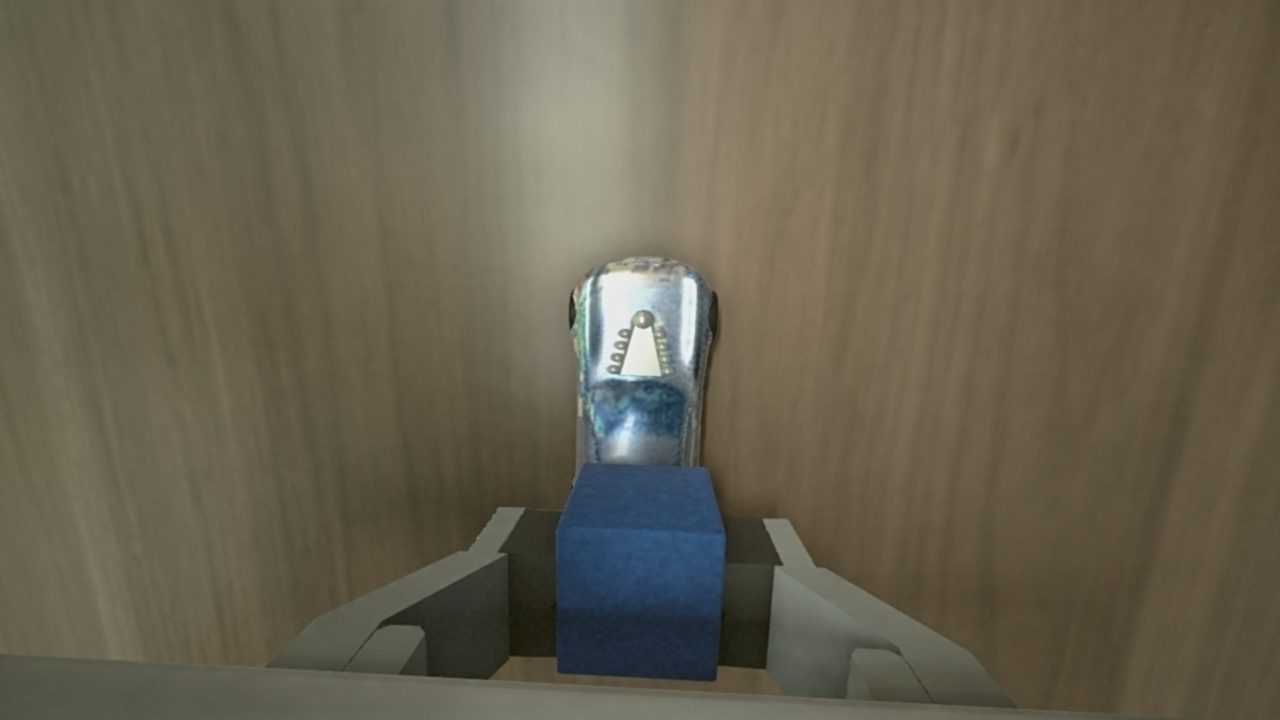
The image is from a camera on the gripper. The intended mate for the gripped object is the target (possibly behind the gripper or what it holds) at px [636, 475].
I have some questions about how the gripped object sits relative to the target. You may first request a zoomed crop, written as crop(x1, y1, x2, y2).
crop(480, 350, 770, 640)
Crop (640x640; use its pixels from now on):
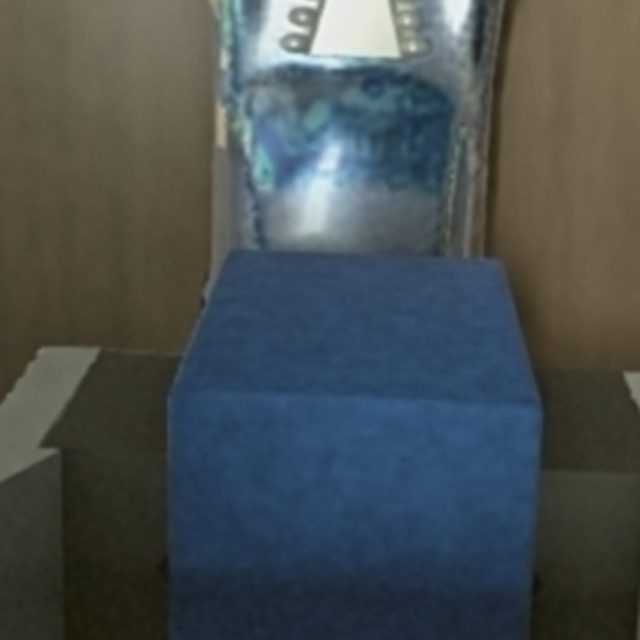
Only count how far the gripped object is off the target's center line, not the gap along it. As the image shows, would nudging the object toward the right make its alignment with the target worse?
Yes
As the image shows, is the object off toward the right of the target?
Yes
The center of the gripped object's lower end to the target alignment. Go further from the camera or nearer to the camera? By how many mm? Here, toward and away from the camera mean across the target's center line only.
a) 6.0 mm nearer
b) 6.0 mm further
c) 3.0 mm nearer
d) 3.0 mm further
a
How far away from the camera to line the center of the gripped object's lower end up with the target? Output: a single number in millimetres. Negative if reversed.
-6.0
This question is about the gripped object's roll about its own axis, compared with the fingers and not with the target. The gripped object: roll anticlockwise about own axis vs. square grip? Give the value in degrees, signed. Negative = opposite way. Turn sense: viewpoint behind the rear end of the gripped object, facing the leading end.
0
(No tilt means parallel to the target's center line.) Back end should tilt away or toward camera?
away
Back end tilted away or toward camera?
toward
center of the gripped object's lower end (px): (359, 379)
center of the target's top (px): (344, 275)
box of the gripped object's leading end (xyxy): [223, 245, 502, 508]
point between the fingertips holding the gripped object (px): (357, 427)
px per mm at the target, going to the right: 10.1
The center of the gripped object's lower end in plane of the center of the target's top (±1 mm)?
no
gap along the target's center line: 8.5 mm
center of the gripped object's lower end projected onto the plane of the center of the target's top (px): (362, 333)
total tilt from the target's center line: 2 degrees
